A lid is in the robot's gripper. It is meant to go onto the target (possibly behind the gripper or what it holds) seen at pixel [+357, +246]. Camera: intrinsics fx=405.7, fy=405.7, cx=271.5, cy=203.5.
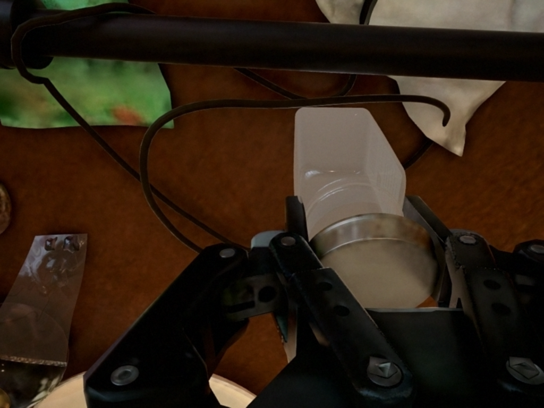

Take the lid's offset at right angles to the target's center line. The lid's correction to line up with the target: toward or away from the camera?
Toward
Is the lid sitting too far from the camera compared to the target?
Yes
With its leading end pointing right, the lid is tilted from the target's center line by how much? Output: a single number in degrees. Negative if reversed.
4
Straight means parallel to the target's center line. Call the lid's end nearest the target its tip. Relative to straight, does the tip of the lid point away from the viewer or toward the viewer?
toward
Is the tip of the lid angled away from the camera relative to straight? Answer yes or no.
no
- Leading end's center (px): (366, 259)
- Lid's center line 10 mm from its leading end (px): (371, 283)
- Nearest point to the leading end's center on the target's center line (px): (360, 257)
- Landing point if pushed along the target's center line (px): (362, 249)
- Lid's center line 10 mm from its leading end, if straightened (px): (372, 278)
